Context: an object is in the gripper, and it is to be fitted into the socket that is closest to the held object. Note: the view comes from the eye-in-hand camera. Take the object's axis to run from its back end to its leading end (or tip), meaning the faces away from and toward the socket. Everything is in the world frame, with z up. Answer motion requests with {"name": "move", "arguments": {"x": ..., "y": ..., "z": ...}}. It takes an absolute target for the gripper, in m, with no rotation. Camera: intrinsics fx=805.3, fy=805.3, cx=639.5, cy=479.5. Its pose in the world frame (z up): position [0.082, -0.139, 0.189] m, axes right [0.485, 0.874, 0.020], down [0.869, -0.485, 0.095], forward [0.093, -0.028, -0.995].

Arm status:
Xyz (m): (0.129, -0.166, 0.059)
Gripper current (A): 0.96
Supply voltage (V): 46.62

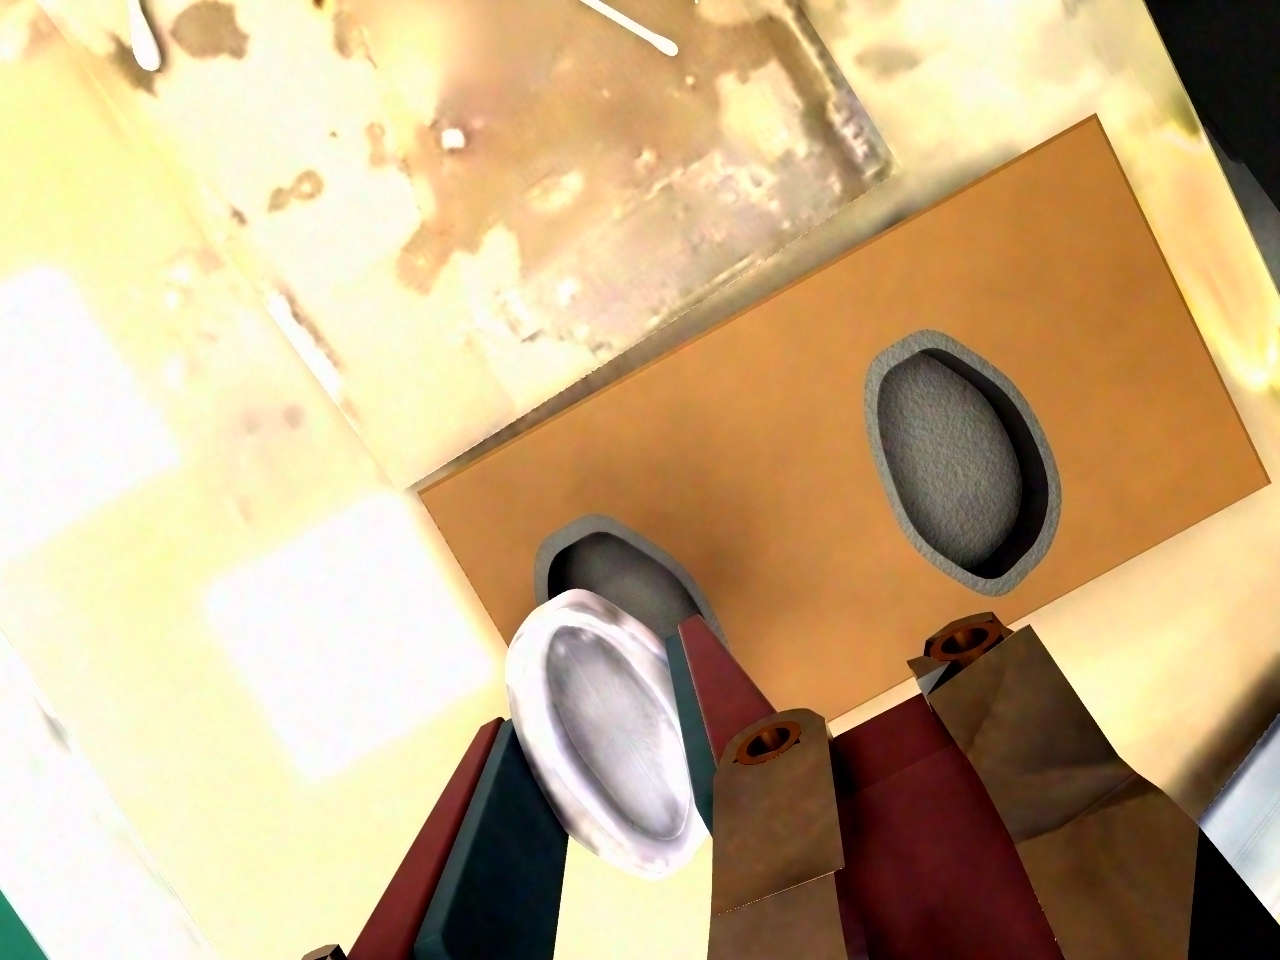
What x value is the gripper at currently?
0.129 m
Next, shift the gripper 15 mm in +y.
{"name": "move", "arguments": {"x": 0.129, "y": -0.151, "z": 0.059}}
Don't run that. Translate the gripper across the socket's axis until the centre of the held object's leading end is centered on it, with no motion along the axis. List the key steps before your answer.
Now at (0.129, -0.166, 0.059)
Move by (-0.003, 0.006, 0.000)
x: 0.129 - 0.003 = 0.126
y: -0.166 + 0.006 = -0.160
z: 0.059 + 0.000 = 0.059
Answer: {"name": "move", "arguments": {"x": 0.126, "y": -0.160, "z": 0.059}}
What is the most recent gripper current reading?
0.96 A
